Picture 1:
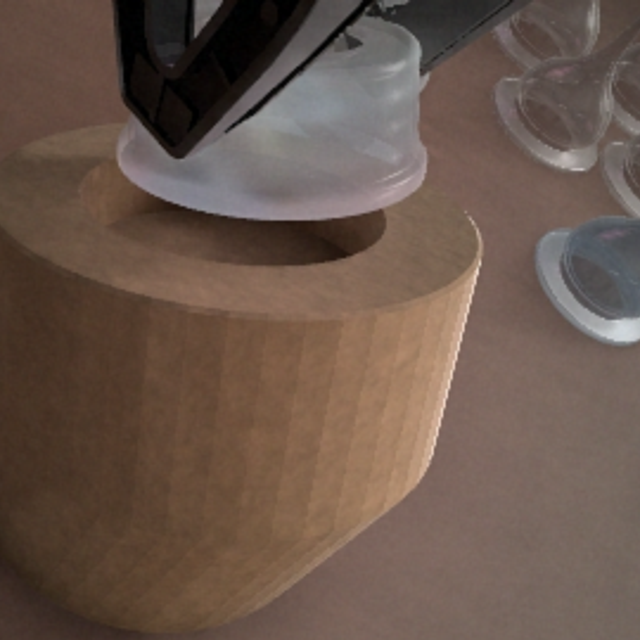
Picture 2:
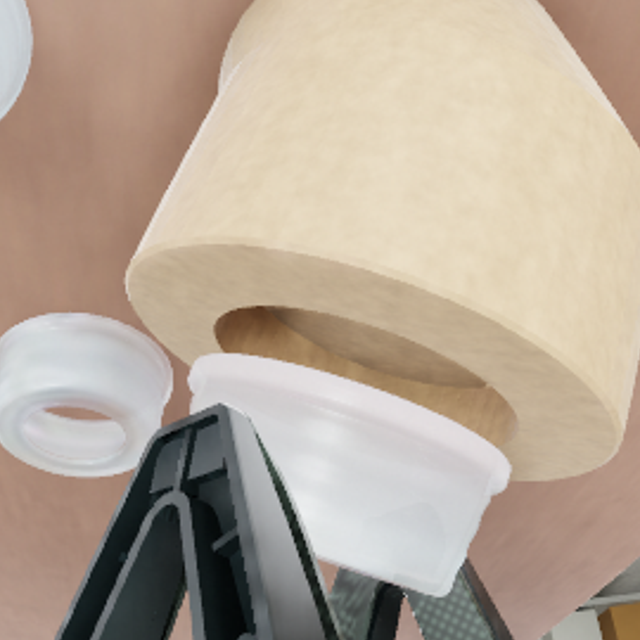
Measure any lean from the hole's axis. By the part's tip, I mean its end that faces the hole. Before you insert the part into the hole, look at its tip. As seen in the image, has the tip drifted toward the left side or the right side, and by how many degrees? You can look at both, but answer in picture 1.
The right side, 4 degrees

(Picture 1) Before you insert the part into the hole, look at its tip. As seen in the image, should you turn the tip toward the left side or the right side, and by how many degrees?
The left side, 4 degrees

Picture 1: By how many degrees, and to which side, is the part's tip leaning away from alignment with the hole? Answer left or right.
4 degrees, right

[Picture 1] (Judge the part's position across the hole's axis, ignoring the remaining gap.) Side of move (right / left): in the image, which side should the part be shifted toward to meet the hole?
Left

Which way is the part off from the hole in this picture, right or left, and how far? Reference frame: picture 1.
Right, 4.6 mm

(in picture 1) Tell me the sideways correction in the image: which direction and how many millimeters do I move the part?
Left, 4.6 mm
